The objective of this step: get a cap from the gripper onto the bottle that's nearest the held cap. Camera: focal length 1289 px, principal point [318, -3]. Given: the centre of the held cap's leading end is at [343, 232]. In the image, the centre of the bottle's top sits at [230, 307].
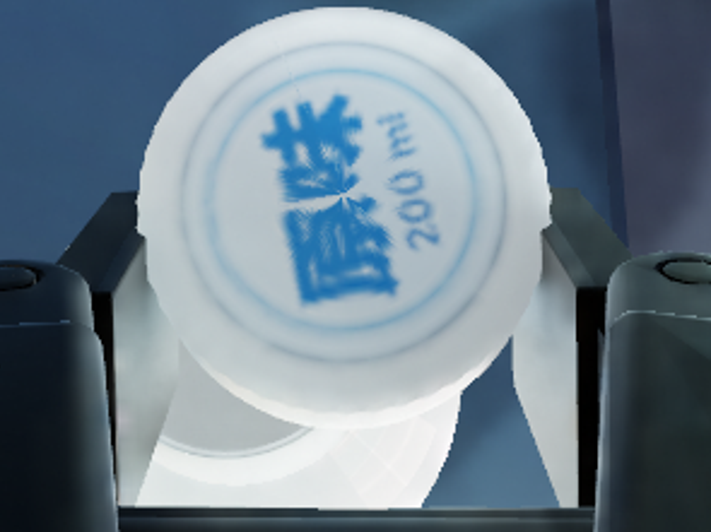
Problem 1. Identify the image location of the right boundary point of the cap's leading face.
[532, 231]

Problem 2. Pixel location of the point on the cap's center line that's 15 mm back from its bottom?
[343, 199]

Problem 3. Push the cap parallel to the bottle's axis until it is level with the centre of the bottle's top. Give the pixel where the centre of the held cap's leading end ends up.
[343, 249]

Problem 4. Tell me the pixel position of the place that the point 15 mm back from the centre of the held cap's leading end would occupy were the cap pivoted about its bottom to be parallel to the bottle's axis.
[345, 194]

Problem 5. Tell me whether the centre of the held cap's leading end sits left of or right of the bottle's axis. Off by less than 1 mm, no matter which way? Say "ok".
Right

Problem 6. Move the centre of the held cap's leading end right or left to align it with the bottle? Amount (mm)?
Left, 12.5 mm

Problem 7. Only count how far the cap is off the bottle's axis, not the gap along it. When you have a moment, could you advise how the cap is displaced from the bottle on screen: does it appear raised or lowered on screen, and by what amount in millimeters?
Raised, 6.3 mm

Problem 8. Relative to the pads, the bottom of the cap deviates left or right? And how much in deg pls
0 deg

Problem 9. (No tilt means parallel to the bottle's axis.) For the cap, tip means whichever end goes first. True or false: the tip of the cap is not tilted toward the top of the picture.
False

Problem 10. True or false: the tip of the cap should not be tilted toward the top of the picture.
True
